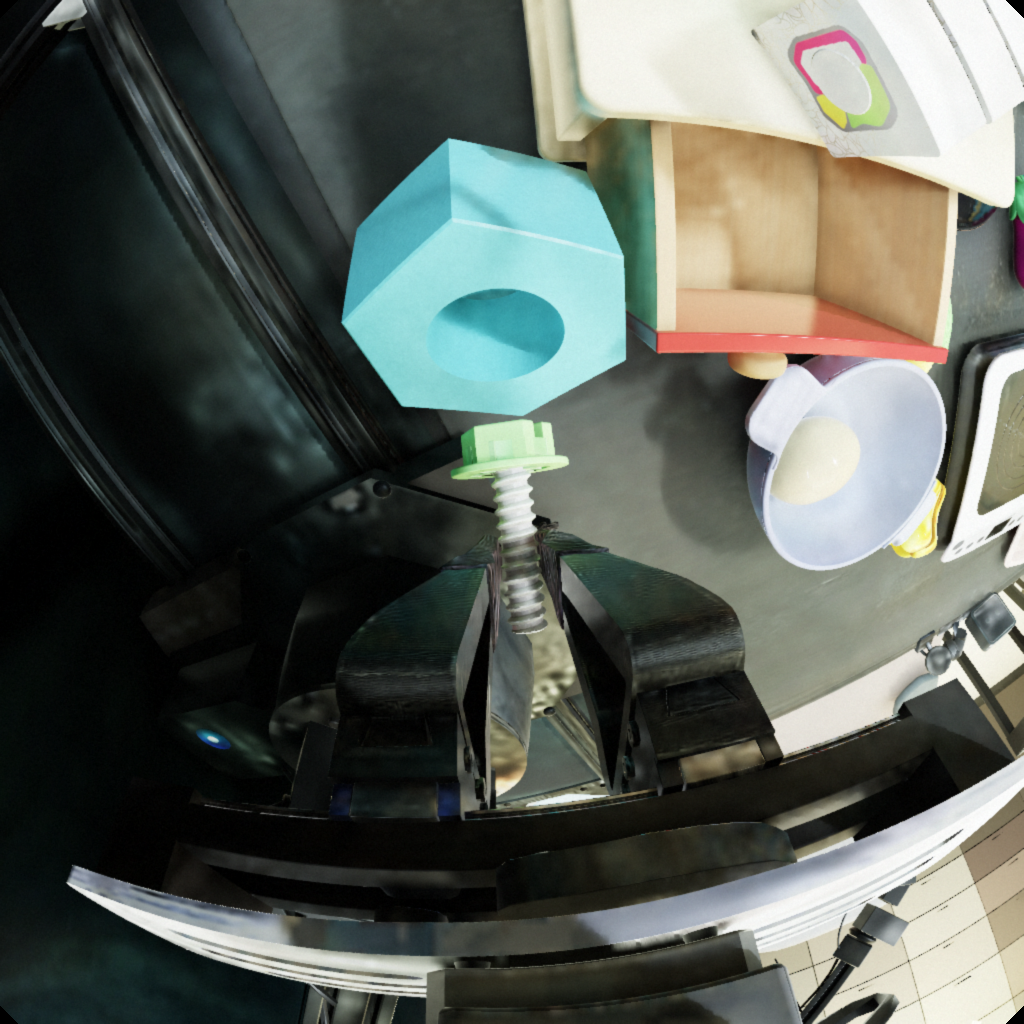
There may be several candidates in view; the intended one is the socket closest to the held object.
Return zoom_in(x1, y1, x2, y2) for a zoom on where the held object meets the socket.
zoom_in(270, 190, 750, 670)
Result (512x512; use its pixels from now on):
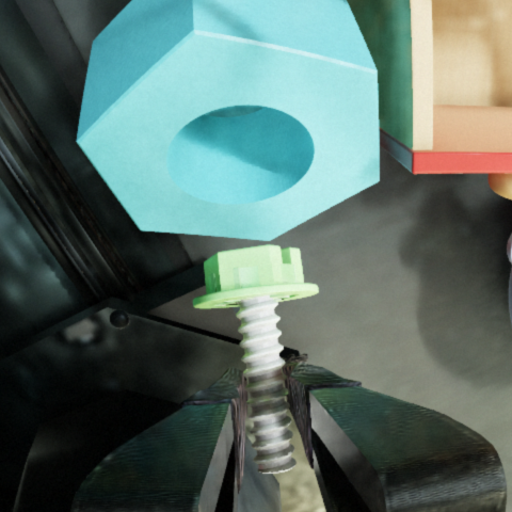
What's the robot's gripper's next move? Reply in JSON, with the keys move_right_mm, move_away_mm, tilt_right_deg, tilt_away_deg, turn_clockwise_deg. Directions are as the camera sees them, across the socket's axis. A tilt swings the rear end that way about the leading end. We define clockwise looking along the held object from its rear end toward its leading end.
{"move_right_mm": 0.4, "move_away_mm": -23.6, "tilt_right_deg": 0, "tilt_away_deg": -22, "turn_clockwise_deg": 0}
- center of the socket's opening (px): x=240, y=159
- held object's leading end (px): x=250, y=254
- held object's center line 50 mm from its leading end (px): x=271, y=435
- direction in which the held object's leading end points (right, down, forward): [-0.12, -0.99, 0.00]
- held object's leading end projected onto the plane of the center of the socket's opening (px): x=245, y=213
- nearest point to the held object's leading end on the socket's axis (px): x=246, y=202
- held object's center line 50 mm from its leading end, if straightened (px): x=272, y=434
